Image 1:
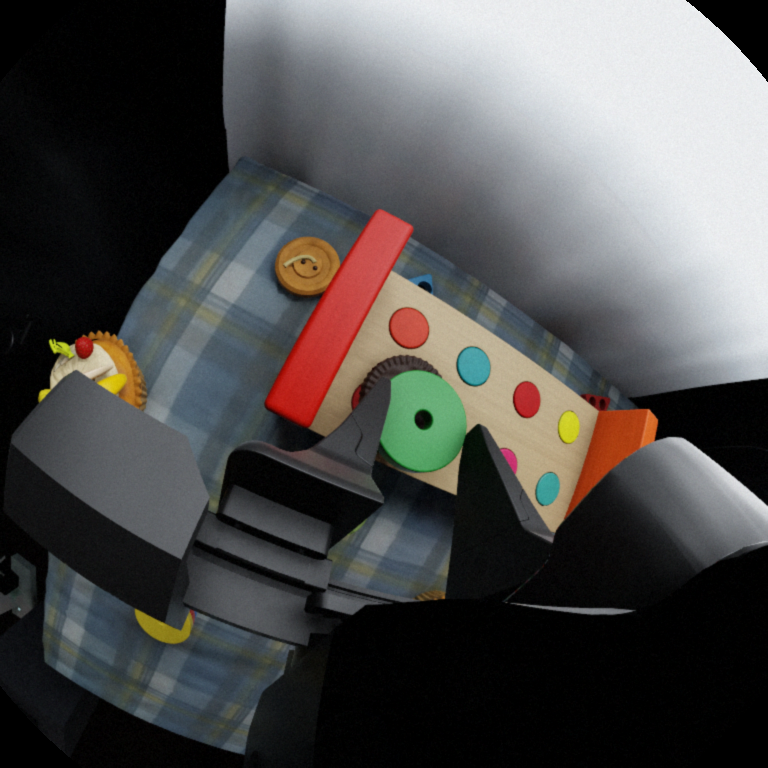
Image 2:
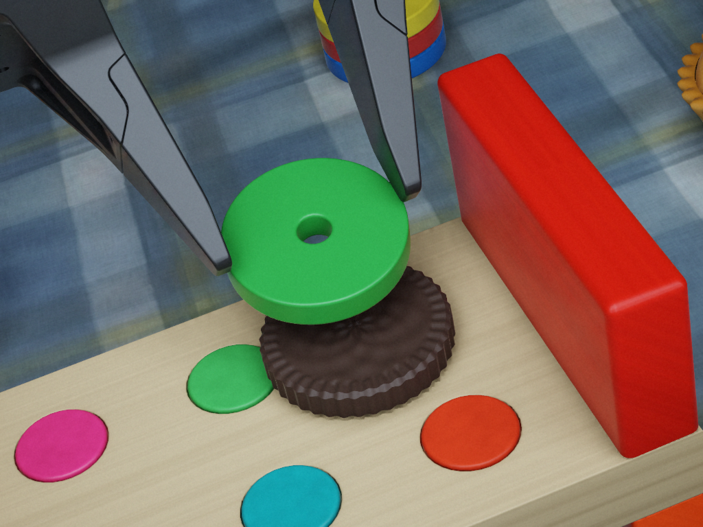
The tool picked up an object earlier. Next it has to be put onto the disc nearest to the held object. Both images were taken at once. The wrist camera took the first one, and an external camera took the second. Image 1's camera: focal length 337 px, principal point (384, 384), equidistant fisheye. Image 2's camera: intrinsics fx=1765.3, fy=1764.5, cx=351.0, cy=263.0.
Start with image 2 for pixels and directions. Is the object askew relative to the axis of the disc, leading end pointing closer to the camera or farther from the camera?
Farther

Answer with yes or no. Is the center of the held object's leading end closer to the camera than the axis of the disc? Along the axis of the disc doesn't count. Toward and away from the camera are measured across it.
No

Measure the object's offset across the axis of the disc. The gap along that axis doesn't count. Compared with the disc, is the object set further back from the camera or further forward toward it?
Further back

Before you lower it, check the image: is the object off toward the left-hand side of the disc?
Yes

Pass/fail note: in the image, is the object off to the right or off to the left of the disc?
Off to the left

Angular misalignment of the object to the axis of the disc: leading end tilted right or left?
Left

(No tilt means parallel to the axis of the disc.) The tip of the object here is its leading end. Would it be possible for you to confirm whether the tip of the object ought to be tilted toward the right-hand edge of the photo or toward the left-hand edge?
It ought to be tilted toward the right-hand edge.
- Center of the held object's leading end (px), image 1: (415, 423)
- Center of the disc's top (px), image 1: (408, 401)
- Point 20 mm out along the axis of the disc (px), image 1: (424, 399)
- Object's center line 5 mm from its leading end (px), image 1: (420, 421)
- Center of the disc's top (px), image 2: (353, 322)
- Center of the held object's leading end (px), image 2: (317, 249)
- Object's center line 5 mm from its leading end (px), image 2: (315, 236)
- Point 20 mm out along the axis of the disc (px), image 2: (337, 258)
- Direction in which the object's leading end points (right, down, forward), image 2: [0.10, 0.60, 0.79]
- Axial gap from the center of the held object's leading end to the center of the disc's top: 16 mm
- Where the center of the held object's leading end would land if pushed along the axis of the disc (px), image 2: (330, 299)
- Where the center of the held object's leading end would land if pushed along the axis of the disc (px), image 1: (403, 422)
